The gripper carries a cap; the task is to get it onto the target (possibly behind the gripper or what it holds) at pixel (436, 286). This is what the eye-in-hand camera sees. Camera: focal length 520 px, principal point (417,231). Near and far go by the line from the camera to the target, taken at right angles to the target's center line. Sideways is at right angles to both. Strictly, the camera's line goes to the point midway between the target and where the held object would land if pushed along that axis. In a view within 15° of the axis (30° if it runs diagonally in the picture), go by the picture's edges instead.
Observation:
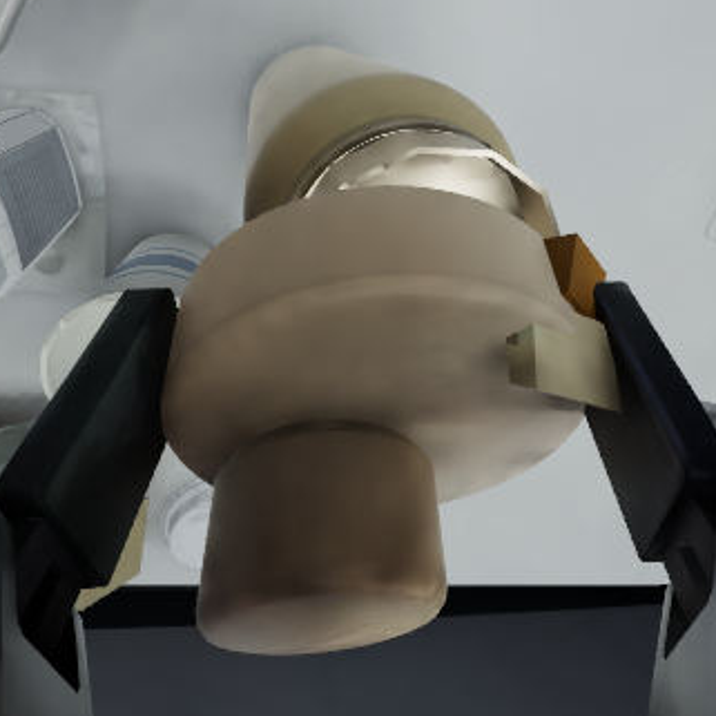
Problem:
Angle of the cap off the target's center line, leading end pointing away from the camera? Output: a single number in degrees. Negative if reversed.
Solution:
-14
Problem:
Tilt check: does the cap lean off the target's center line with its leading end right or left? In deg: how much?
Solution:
16° right
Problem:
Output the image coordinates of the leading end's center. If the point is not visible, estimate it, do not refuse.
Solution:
(381,332)
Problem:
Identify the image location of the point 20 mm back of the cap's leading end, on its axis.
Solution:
(388,424)
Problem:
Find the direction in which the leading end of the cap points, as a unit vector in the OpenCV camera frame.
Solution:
[-0.12, -0.66, 0.75]
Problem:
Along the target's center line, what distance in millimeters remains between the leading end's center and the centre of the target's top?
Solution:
13.9 mm
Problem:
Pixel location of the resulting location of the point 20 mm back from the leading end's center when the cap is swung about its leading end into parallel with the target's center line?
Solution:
(406,395)
